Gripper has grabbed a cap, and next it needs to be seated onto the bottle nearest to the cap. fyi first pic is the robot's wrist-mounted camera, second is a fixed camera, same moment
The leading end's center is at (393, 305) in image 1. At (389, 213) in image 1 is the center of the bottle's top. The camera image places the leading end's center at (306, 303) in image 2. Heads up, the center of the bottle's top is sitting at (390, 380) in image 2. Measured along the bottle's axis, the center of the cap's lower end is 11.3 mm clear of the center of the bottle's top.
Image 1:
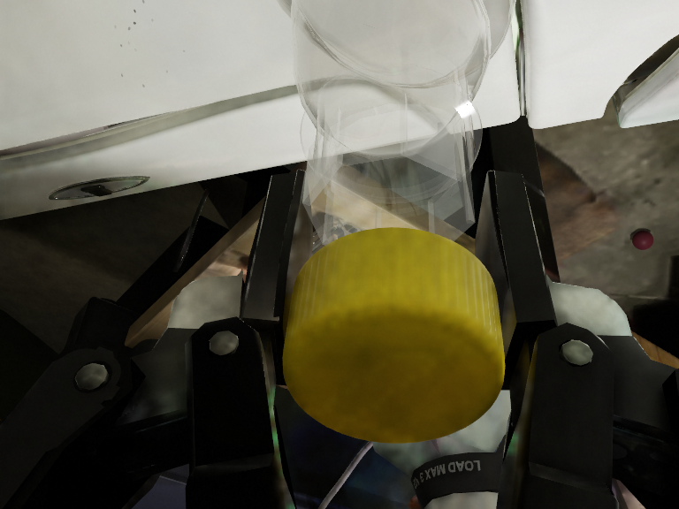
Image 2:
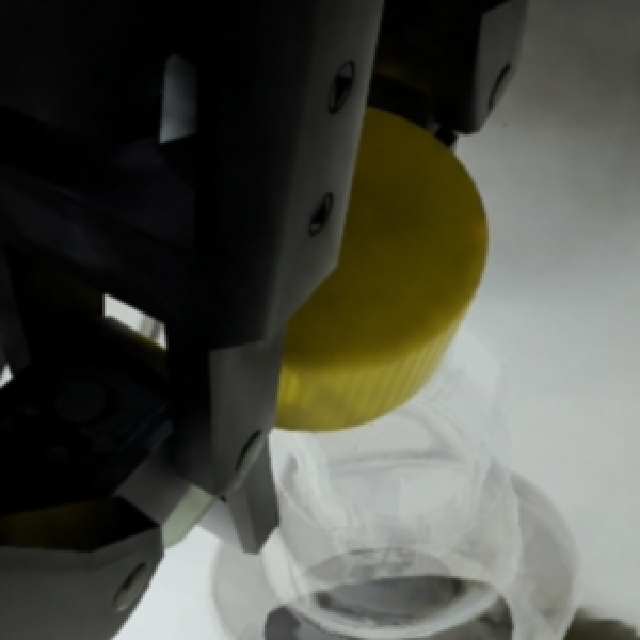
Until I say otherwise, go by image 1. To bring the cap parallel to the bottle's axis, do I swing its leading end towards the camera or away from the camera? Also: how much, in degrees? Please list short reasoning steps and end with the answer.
If it were straight, the cap would be seen about 56° from end-on
It's seen about 45° from end-on
Its back end leans 56 - 45 = 11° towards the camera, so its leading end points away from the camera
So: towards, 11°

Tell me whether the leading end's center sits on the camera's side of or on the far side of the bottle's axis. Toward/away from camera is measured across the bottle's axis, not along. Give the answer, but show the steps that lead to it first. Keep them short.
Image 1: leading end at (393, 305), bottle at (389, 213)
Image 2: leading end at (306, 303), bottle at (390, 380)
Let g be the gap along the axis, d the offset away from image 1's camera, and s the offset to the right in image 1
s ≈ 0.8 mm
In image 1 it looks 15.8 mm out along the axis: 0.74 g + 0.67 d = 15.8
In image 2 it looks -10.3 mm across the axis (right is positive): -0.9 d - 0.43 s = -10.3
Solving: g = 11.3 mm, d = 11.1 mm
So: far side
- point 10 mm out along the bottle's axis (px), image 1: (388, 259)
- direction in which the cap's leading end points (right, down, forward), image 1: [0.07, -0.66, 0.75]
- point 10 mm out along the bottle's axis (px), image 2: (392, 337)
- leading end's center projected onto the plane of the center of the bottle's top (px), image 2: (311, 353)
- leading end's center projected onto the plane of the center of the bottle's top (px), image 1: (393, 253)
